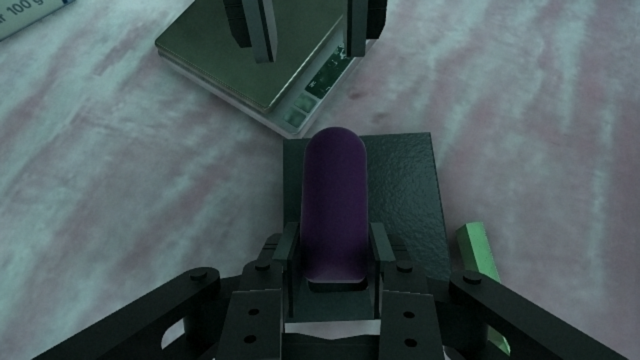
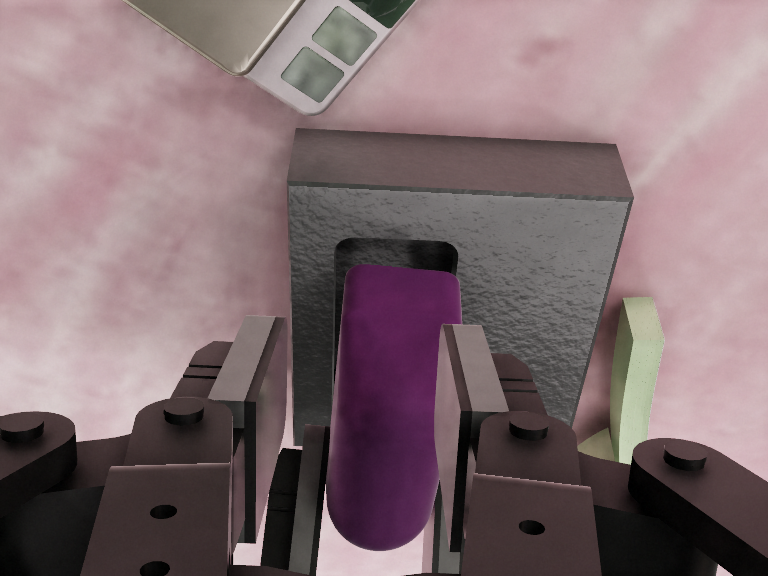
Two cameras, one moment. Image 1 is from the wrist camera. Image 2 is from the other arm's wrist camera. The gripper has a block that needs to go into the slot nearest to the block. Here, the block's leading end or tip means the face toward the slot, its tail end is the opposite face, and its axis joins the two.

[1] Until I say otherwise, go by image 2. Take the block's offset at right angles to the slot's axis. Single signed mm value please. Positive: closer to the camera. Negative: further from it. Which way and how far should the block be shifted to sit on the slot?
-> -2
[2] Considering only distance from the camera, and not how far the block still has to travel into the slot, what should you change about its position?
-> Move it farther from the camera
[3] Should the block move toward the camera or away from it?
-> away
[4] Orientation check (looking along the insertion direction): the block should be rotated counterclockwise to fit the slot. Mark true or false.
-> True
